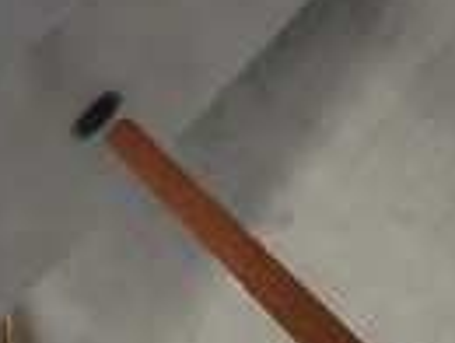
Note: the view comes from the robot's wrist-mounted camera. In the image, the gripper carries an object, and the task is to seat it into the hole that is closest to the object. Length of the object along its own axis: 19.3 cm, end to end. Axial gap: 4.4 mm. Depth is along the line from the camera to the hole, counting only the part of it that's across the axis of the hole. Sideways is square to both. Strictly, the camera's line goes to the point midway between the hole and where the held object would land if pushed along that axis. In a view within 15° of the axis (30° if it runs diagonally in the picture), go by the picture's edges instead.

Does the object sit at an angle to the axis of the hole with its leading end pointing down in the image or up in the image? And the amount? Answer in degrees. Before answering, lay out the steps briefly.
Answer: Leading end at [116, 128]
30 mm back along its center line: [270, 282]
If it were straight, that would be at [272, 281]
The difference has a component of 2.1 px down in the image
At about 7.98 px/mm, that's 2.1 / 7.98 = 0.3 mm
Its tail end leans asin(0.3 / 30) = 1° that way, so its leading end points up in the image
Final answer: Up, 1 deg
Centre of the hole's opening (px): [96, 115]
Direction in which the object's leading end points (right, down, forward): [-0.72, -0.63, 0.29]
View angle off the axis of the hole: 67 deg
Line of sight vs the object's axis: 67 deg
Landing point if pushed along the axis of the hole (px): [94, 107]
